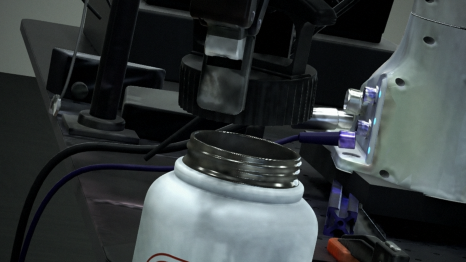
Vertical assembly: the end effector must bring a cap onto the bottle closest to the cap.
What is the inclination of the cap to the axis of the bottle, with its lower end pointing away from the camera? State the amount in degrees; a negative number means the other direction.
4.0
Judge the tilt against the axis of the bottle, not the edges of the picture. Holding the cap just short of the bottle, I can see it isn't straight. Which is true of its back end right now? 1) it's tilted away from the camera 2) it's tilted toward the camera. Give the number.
2
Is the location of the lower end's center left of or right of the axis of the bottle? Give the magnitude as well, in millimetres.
4 mm left
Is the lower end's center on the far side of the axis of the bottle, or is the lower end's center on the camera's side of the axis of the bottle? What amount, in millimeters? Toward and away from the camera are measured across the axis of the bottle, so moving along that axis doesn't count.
Unclear from this view: probably between 4 mm to the camera's side and 8 mm to the far side. A closer look or another angle would help.
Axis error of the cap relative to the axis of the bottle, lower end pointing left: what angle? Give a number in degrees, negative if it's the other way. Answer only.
-6.3
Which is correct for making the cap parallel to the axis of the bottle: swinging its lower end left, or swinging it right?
left
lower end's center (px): [245, 109]
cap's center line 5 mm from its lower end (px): [246, 100]
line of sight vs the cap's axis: 76.9°
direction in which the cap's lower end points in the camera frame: [-0.09, 0.97, 0.24]
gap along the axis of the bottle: 18 mm
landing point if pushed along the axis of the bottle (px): [238, 143]
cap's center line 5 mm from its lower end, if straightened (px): [247, 100]
